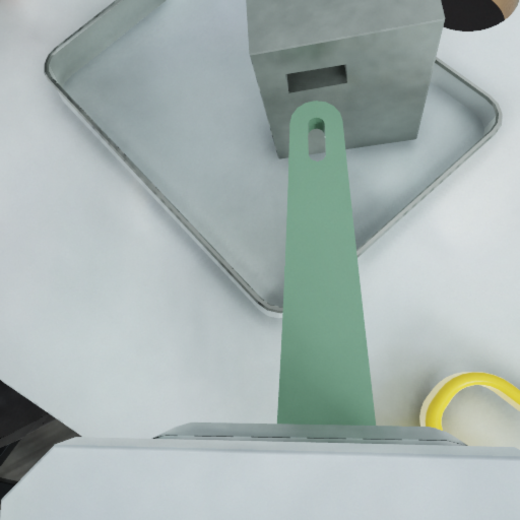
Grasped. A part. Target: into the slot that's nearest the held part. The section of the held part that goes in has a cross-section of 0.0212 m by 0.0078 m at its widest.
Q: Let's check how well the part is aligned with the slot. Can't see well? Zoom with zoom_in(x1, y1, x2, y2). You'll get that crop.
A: zoom_in(170, 30, 420, 280)
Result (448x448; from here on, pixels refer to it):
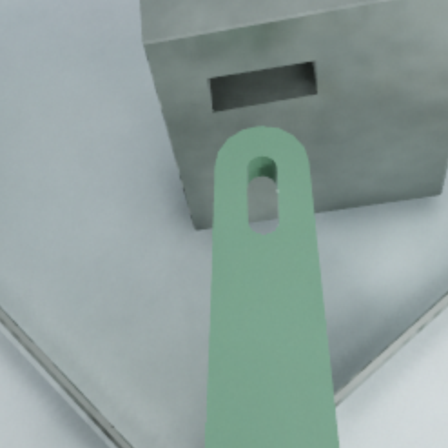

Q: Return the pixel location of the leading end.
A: (260, 137)

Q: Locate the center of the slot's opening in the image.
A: (262, 87)

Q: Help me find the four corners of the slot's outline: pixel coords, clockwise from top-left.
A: (206, 78), (316, 59), (317, 95), (212, 112)

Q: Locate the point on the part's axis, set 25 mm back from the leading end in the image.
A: (263, 231)

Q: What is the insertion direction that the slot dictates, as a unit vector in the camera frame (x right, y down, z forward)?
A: [-0.06, -0.94, 0.33]

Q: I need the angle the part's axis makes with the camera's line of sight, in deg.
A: 53

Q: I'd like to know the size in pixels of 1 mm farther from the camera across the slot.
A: 2.8

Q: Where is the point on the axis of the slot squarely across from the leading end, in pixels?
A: (269, 140)

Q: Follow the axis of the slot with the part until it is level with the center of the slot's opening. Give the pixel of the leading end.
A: (254, 83)

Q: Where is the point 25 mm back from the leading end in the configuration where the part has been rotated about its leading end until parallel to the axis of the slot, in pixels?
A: (271, 231)

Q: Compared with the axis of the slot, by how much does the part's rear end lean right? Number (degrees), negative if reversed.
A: -4

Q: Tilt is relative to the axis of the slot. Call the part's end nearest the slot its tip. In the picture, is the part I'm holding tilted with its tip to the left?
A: No

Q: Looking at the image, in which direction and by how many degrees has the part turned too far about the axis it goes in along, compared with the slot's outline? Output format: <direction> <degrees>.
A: clockwise 4

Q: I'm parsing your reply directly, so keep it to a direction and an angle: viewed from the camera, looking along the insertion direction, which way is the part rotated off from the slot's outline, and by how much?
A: clockwise 4°

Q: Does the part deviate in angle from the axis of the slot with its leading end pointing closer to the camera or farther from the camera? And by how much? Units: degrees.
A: 1 degree farther

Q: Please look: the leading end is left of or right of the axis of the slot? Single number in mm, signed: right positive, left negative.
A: -2

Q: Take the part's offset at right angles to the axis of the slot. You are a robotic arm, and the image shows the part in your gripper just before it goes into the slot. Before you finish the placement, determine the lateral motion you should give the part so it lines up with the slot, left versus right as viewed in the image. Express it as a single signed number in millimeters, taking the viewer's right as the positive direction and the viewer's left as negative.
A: +2 mm

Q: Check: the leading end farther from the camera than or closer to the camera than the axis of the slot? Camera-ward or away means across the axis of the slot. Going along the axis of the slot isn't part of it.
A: closer
